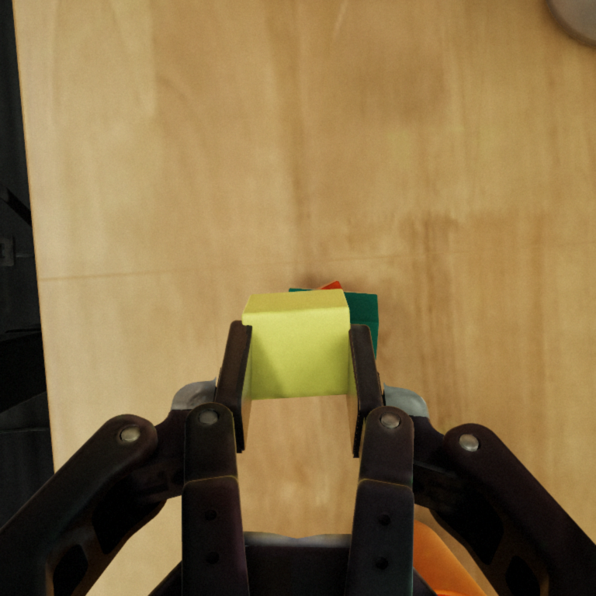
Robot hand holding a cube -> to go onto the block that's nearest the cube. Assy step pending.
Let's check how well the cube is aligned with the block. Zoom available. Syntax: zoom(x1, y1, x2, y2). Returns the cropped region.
zoom(160, 220, 400, 460)
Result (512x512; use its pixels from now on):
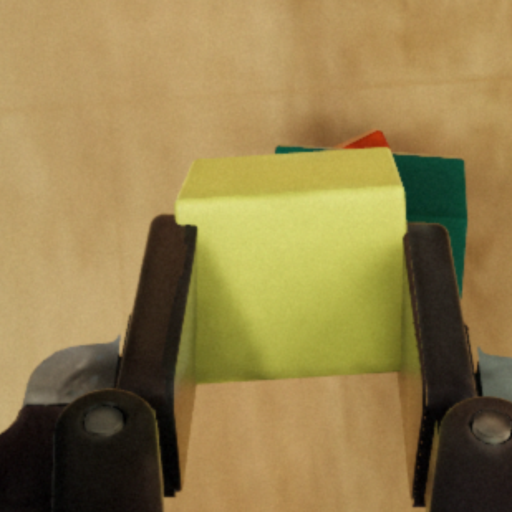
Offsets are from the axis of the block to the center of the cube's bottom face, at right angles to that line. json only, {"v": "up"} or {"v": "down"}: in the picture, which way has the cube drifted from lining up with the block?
{"v": "up"}
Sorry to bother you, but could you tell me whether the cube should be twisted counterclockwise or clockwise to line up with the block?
Clockwise
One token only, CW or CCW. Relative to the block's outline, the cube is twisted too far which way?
CCW
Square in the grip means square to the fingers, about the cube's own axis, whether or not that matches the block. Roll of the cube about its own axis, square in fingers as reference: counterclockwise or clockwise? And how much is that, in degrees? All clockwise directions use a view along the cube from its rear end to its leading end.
counterclockwise, 5 deg
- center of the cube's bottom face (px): (296, 239)
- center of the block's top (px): (366, 253)
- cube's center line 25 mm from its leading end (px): (294, 262)
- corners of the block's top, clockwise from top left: (270, 201), (469, 217), (461, 305), (263, 289)
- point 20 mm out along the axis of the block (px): (371, 267)
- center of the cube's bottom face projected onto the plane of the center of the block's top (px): (298, 227)
